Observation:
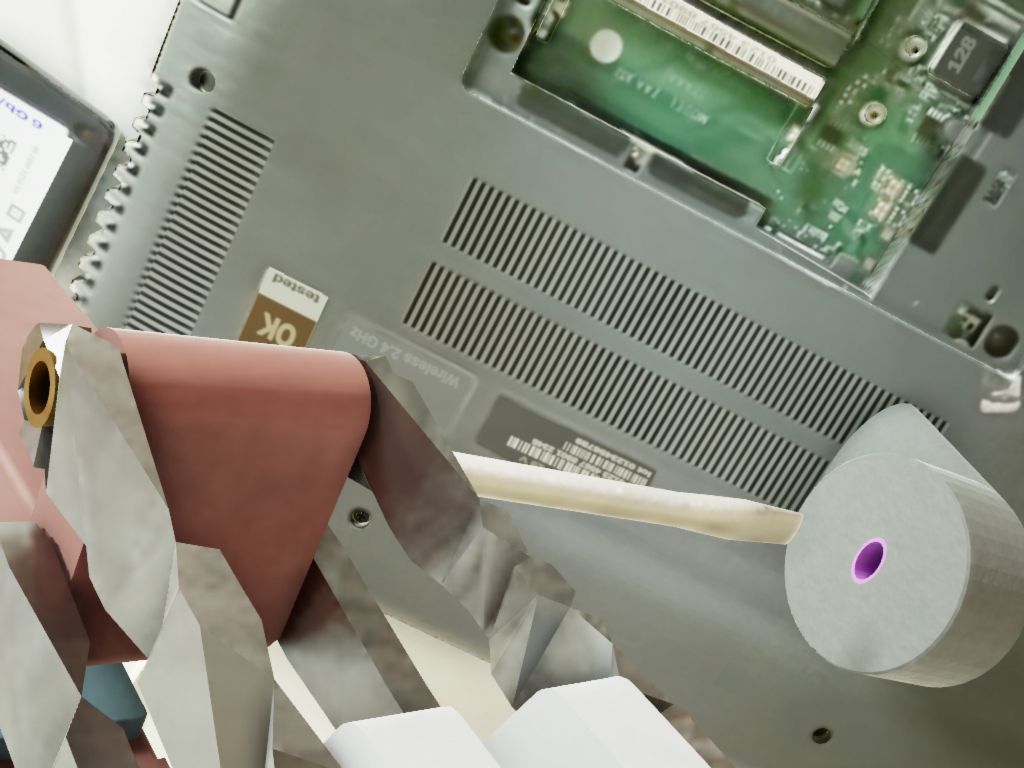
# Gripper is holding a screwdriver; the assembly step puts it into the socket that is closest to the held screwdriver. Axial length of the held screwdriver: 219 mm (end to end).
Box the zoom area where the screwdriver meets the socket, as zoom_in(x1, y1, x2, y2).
zoom_in(630, 400, 910, 680)
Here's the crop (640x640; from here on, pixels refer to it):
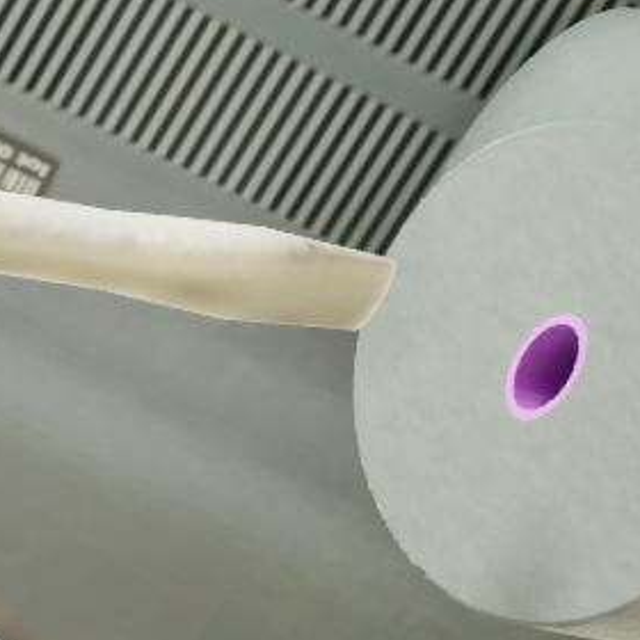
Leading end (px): (375, 295)
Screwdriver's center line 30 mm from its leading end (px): (125, 257)
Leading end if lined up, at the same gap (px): (348, 312)
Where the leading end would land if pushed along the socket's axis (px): (573, 350)
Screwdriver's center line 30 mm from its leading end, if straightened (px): (130, 225)
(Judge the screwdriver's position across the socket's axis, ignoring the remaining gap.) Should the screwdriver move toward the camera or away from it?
away
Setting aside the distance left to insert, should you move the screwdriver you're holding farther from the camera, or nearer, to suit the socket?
Farther
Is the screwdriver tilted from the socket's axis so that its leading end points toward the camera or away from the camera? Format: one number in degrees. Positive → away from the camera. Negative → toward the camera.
+1
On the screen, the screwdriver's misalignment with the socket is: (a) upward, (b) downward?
(a) upward
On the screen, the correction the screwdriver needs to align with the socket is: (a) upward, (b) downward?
(b) downward
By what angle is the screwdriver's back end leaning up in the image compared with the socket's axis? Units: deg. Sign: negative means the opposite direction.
-5
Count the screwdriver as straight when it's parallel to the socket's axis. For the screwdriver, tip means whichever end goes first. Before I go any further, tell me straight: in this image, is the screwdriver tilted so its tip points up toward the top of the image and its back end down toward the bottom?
Yes
